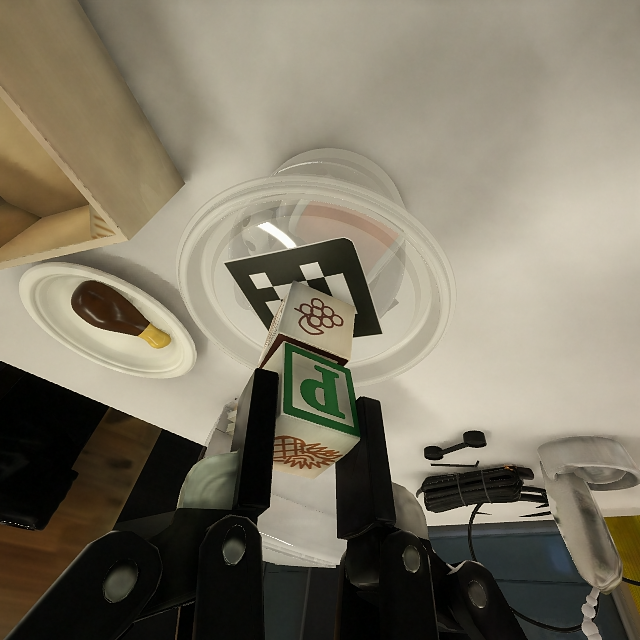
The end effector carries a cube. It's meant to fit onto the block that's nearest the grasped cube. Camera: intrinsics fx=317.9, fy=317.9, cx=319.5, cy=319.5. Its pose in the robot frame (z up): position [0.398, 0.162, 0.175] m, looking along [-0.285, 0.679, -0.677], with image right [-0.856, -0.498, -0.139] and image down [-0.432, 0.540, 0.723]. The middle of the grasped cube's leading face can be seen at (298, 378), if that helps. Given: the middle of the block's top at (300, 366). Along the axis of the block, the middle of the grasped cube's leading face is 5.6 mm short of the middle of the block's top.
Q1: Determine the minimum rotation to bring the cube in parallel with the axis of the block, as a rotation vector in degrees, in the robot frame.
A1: [-13, 6, 0]
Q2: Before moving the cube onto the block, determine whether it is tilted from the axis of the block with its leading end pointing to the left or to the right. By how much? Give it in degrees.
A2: left, 10°
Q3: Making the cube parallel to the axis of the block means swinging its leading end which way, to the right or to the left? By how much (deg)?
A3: right, 10°
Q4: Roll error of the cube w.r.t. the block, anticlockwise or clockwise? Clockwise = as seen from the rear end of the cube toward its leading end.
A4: clockwise
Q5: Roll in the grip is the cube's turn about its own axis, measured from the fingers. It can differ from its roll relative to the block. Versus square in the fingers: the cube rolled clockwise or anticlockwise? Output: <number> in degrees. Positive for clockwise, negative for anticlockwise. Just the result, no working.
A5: 9
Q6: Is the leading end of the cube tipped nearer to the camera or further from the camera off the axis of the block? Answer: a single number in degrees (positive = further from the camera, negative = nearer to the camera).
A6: 10
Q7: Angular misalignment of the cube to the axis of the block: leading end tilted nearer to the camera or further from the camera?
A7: further
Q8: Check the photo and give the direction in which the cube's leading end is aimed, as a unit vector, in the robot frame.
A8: [0.11, 0.22, -0.97]
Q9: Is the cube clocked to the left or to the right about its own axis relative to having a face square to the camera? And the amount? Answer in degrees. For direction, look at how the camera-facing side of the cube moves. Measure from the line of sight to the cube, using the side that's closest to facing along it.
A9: right, 32°
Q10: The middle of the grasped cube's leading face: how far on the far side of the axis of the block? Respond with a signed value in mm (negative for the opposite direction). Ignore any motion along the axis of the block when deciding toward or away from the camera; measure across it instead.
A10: 0
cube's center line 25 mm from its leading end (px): (299, 438)
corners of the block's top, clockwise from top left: (277, 331), (351, 360), (319, 394), (254, 371)
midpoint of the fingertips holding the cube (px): (310, 396)
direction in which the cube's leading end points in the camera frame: [-0.07, -0.63, 0.77]
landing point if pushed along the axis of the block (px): (300, 366)
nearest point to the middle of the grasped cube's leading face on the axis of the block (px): (297, 378)
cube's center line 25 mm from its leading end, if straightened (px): (284, 442)
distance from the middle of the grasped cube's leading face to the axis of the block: 0 mm
